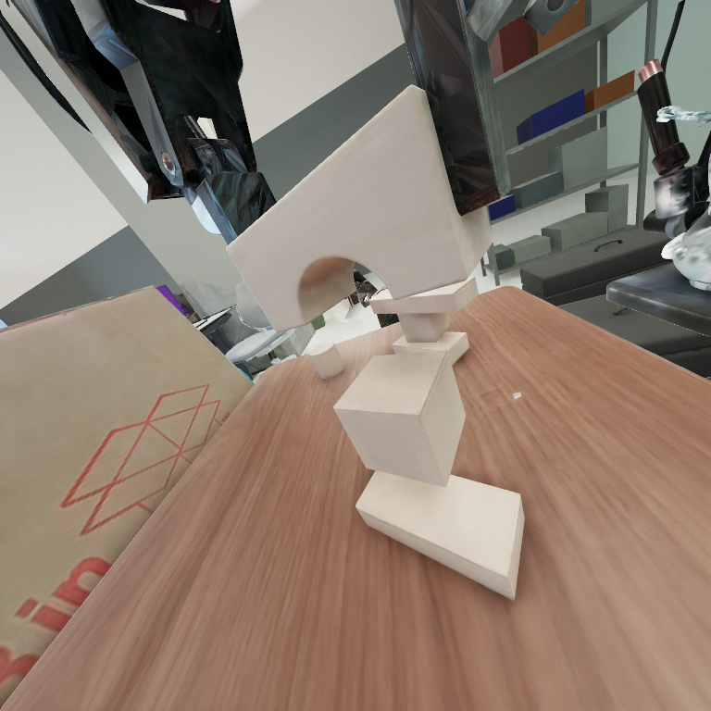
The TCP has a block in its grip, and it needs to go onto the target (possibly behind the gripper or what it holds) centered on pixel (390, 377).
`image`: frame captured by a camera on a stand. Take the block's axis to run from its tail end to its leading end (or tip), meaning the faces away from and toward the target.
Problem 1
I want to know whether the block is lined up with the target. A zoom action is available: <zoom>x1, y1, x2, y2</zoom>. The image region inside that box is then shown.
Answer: <zoom>250, 160, 630, 540</zoom>
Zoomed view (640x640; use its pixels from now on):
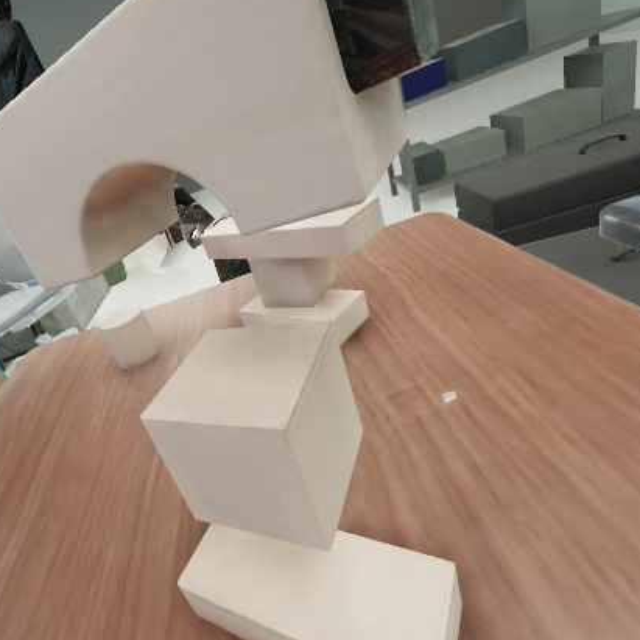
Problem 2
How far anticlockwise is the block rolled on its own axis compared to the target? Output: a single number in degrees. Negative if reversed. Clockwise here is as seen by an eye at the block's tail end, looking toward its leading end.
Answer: -1.7
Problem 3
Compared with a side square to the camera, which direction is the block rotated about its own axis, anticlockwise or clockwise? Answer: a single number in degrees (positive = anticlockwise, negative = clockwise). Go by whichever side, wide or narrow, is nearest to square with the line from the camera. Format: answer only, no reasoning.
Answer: -35.2
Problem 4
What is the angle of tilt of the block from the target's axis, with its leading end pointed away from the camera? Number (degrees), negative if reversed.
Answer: -3.0
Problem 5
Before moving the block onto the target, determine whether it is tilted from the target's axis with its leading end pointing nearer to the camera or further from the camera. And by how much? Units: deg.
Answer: 3.0° nearer
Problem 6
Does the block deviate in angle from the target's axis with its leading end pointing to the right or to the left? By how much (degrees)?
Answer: 1.7° right
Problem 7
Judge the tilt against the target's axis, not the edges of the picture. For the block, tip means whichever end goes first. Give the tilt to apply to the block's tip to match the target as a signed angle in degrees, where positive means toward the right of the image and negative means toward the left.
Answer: -1.7°
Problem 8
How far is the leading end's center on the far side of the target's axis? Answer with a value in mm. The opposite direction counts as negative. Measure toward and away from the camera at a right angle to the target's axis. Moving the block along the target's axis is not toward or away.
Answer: +3.9
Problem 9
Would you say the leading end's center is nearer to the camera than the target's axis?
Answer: no
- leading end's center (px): [202, 226]
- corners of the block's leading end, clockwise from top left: [43, 293], [131, 236], [410, 139], [367, 203]
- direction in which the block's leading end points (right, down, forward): [0.41, 0.84, 0.35]
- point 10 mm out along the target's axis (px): [218, 322]
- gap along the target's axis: 26.1 mm
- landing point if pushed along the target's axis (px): [249, 350]
